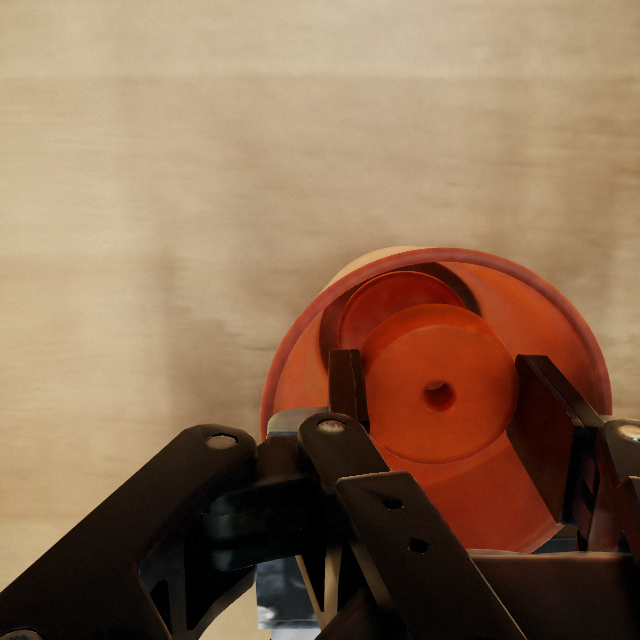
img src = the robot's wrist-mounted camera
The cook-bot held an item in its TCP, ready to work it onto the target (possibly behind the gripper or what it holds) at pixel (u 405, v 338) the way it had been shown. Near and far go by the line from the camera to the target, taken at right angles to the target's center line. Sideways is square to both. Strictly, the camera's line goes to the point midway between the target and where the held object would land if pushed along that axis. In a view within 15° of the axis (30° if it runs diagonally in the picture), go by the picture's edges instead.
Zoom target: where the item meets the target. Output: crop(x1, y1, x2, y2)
crop(240, 160, 560, 480)
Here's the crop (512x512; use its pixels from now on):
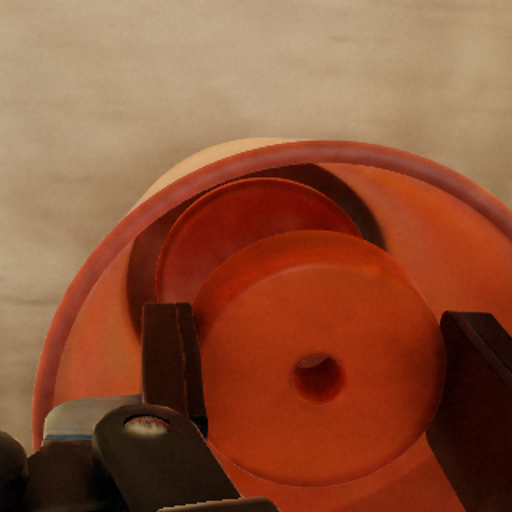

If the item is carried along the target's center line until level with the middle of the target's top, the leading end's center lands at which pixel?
[286, 297]

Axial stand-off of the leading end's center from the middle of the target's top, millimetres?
26.7 mm

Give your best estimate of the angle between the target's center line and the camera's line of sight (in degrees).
16.0 degrees

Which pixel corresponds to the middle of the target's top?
[265, 285]

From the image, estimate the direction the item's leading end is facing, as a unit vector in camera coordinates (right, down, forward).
[-0.02, -0.36, 0.93]

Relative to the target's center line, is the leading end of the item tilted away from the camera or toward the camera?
Toward

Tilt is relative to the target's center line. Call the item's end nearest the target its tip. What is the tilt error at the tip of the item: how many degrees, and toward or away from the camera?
7.8° toward the camera

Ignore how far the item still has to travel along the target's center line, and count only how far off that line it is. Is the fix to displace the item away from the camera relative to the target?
No

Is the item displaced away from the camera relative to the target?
Yes

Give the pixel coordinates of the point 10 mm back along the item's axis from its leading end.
[317, 376]

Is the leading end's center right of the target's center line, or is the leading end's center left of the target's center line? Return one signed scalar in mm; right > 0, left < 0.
+2.8

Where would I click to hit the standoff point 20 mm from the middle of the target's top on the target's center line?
[276, 318]

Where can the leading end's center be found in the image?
[306, 345]
